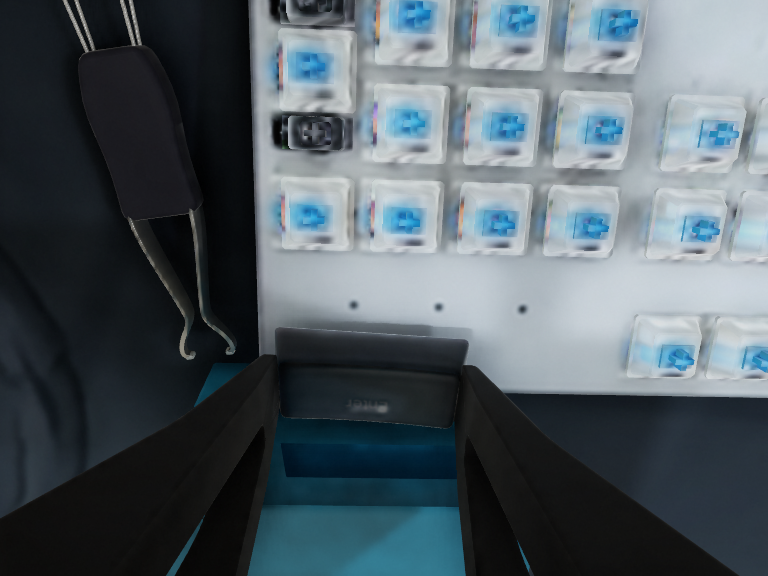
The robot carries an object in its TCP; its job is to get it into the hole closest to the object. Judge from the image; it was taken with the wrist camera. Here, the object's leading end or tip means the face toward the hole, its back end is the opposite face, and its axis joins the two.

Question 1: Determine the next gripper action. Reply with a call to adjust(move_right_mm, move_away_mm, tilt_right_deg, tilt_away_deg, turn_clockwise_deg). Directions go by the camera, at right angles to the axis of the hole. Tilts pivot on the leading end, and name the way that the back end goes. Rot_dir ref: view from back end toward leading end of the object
adjust(1.5, -0.2, -1, 1, -3)
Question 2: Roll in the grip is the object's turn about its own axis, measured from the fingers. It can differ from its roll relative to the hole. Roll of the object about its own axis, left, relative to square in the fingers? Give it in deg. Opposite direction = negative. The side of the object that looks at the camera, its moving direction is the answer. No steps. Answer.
1
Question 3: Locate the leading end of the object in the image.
(367,413)
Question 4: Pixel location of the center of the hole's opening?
(372,460)
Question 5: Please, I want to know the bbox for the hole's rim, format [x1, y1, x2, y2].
[282, 443, 462, 479]
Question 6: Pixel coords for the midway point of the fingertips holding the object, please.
(368,382)
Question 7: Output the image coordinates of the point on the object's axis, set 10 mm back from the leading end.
(369,376)
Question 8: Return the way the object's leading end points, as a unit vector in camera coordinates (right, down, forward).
[-0.06, 0.89, 0.44]
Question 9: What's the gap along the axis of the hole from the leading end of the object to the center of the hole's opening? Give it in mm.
13 mm
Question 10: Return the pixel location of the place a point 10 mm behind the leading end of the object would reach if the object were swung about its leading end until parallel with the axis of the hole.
(368,376)
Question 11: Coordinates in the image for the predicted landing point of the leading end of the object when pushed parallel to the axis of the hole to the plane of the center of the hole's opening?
(365,459)
